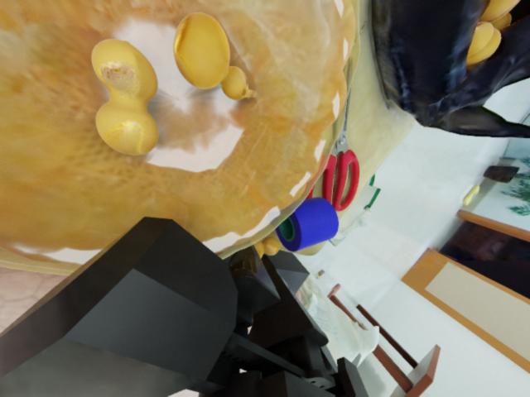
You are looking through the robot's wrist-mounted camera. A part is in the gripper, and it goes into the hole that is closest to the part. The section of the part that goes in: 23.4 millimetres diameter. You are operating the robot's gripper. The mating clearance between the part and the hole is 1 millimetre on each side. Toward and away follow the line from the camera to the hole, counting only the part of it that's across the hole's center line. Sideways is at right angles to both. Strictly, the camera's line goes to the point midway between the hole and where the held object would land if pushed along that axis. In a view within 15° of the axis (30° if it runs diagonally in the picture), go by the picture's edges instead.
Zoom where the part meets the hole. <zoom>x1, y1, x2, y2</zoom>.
<zoom>240, 190, 340, 290</zoom>
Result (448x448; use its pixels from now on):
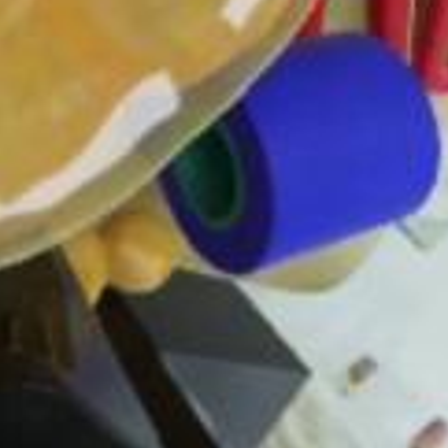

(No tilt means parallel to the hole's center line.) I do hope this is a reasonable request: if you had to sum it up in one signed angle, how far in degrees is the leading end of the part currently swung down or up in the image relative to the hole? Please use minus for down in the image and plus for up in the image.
-5°

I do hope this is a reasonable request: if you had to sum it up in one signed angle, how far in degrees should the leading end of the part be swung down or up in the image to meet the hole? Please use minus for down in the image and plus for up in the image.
+5°

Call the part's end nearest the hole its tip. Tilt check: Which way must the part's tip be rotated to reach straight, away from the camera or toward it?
The tip must be rotated 15° away from the camera.

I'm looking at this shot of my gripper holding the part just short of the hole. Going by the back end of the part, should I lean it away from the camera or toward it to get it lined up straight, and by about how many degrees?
Toward the camera, 15°
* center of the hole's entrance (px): (204, 166)
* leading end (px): (179, 240)
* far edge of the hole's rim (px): (181, 175)
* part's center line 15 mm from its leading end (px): (117, 252)
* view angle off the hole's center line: 60 deg
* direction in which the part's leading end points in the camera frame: [0.98, -0.14, 0.15]
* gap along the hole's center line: 10.2 mm
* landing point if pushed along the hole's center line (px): (216, 229)
